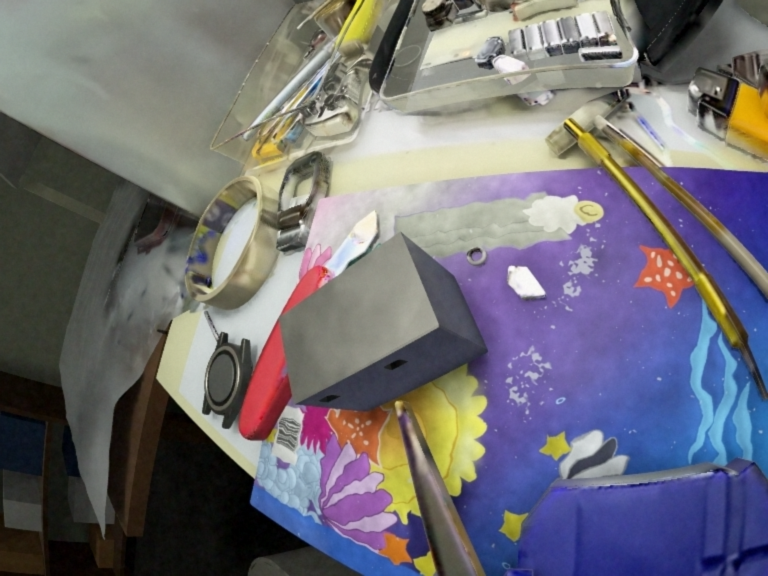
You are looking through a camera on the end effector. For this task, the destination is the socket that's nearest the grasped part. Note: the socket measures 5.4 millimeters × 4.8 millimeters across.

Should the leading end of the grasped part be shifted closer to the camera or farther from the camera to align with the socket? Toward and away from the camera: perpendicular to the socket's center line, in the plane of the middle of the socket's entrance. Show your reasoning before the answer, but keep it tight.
Leading end at (400, 401), socket at (395, 364)
Gap along the axis ≈ 11.0 mm
Pushed straight in, it lands at (387, 360)
Its miss has a component of 6.3 px closer to the camera
Scale that way ≈ 1.36 px/mm
Offset = 6.3 / 1.36 = 4.6 mm
So: Farther
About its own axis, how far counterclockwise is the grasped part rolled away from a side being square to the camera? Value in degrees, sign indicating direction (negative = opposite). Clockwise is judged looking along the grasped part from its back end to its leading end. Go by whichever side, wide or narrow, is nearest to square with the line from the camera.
30
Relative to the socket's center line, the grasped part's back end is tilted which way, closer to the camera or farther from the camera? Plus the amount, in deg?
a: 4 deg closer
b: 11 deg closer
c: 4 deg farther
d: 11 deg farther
b
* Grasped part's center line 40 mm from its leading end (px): (457, 562)
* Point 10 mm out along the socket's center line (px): (406, 399)
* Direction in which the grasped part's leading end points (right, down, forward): [-0.27, -0.69, 0.67]
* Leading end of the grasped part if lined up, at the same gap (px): (408, 403)
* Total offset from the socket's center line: 4.9 mm
